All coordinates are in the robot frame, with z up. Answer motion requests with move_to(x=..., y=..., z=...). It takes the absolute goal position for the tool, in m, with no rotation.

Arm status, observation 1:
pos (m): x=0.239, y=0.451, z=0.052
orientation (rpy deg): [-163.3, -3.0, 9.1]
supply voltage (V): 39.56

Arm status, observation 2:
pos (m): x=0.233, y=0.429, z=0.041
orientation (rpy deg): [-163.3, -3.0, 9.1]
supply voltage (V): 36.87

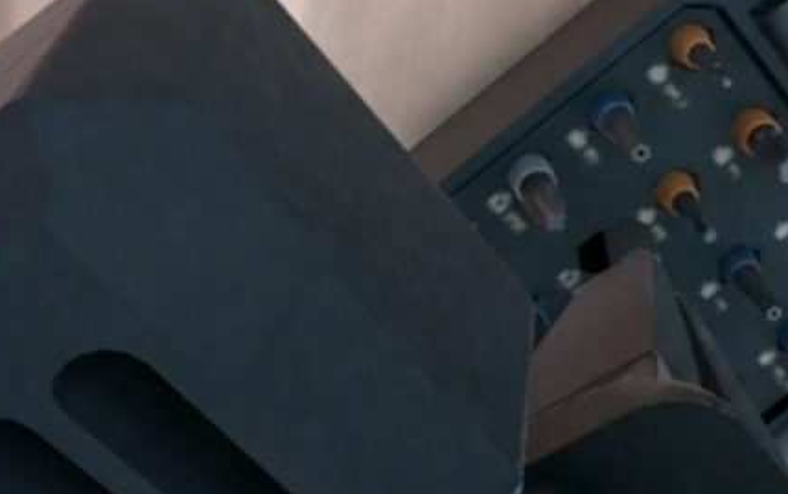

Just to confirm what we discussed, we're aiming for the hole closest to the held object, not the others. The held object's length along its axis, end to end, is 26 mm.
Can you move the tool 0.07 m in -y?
move_to(x=0.233, y=0.359, z=0.041)
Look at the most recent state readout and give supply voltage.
36.87 V
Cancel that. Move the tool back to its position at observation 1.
move_to(x=0.239, y=0.451, z=0.052)
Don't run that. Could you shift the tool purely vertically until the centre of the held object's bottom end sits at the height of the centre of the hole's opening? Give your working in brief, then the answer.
Now at x=0.233, y=0.429, z=0.041
Move by x=0.000, y=0.000, z=-0.011
x: 0.233 + 0.000 = 0.233
y: 0.429 + 0.000 = 0.429
z: 0.041 - 0.011 = 0.030
Answer: move_to(x=0.233, y=0.429, z=0.030)
